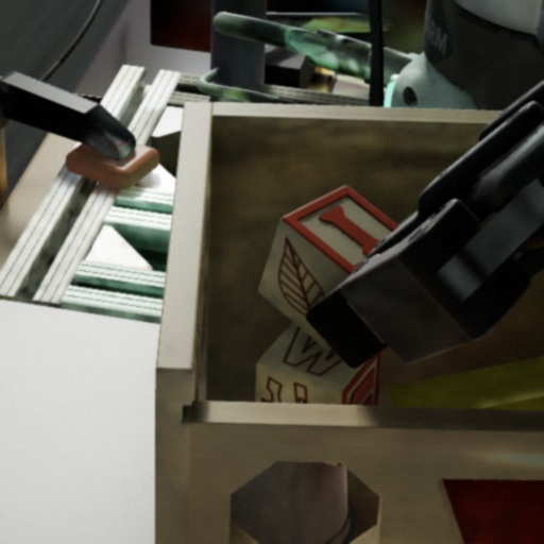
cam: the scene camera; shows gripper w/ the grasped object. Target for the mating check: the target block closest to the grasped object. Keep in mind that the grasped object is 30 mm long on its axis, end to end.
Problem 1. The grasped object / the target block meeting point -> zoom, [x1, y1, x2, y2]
[210, 180, 490, 460]
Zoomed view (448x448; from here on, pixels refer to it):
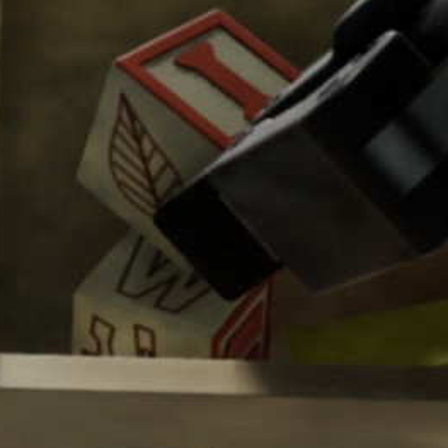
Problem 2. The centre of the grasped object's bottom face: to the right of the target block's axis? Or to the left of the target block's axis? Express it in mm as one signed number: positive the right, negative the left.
0
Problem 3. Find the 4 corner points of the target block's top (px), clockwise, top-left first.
(140, 211), (280, 256), (215, 338), (70, 290)
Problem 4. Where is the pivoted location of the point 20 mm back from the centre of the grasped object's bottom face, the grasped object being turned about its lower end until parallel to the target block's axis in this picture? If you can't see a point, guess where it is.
(188, 108)
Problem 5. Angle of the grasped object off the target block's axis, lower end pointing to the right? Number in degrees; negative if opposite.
-12
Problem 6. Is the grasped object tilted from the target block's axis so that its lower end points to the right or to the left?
left
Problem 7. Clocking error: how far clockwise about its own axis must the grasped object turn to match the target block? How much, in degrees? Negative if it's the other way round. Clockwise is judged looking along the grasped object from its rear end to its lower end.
-16
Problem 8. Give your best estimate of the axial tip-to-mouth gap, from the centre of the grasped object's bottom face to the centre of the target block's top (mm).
18
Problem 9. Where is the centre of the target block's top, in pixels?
(176, 273)
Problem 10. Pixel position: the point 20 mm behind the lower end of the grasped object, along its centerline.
(210, 119)
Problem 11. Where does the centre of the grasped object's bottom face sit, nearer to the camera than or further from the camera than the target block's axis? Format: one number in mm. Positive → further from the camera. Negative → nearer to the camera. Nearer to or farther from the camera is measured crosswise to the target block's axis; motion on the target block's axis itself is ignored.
0
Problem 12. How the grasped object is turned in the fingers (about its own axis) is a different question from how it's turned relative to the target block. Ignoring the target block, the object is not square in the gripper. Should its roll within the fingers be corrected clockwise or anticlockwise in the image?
Anticlockwise
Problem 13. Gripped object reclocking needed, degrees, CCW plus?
+12°
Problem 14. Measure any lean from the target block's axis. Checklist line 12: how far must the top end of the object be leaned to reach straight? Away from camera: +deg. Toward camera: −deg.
7°
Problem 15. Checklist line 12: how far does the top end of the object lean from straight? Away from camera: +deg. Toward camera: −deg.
-7°
